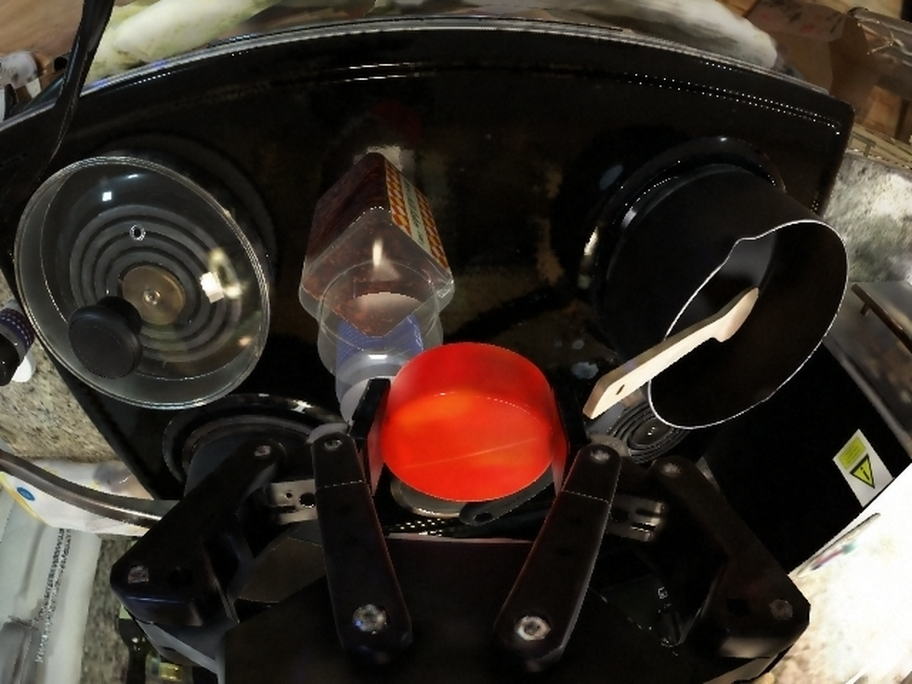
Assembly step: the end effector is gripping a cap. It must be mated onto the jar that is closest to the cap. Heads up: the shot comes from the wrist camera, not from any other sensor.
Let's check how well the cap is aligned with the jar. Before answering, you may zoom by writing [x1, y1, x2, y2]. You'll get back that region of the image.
[230, 150, 640, 560]
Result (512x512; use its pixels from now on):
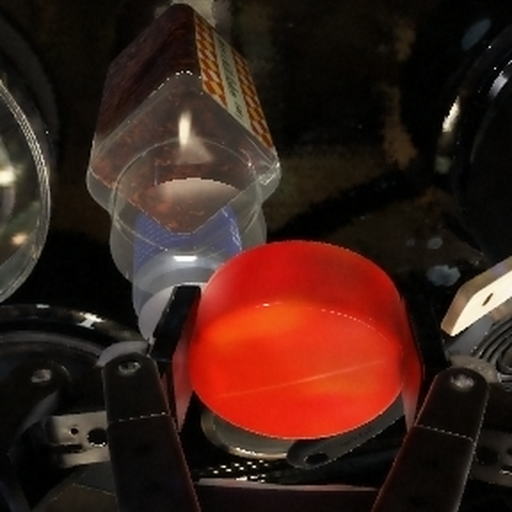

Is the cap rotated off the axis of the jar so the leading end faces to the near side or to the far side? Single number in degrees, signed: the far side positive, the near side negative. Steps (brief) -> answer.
If it were straight, the cap would be seen about 50° from end-on
It's seen about 45° from end-on
Its tail end leans 50 - 45 = 5° to the near side, so its leading end points to the far side
Answer: 5

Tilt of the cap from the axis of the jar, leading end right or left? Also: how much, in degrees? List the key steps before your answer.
Leading end at (300, 318)
20 mm back along its center line: (297, 374)
If it were straight, that would be at (316, 376)
The difference has a component of 18.6 px left
At about 3.94 px/mm, that's 18.6 / 3.94 = 4.7 mm
Its tail end leans asin(4.7 / 20) = 14° that way, so its leading end points right
Answer: Right, 14 degrees

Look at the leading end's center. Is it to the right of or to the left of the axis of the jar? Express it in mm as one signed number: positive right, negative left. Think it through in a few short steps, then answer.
Leading end at (300, 318), jar at (188, 244)
Gap along the axis ≈ 36.6 mm
Pushed straight on, it lands at (277, 234)
Its miss has a component of 88.7 px right
Scale that way ≈ 3.13 px/mm
Offset = 88.7 / 3.13 = 28.3 mm
Answer: 28.3

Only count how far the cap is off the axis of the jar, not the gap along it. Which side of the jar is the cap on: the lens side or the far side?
the far side

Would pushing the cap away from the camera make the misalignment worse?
Yes

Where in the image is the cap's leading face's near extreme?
(294, 237)

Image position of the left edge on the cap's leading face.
(201, 321)

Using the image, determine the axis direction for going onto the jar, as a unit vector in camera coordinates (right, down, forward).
[-0.18, -0.64, 0.74]

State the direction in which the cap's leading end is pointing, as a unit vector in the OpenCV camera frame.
[0.06, -0.60, 0.80]

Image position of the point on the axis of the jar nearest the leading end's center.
(197, 331)

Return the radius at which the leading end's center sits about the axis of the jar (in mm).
28.5 mm
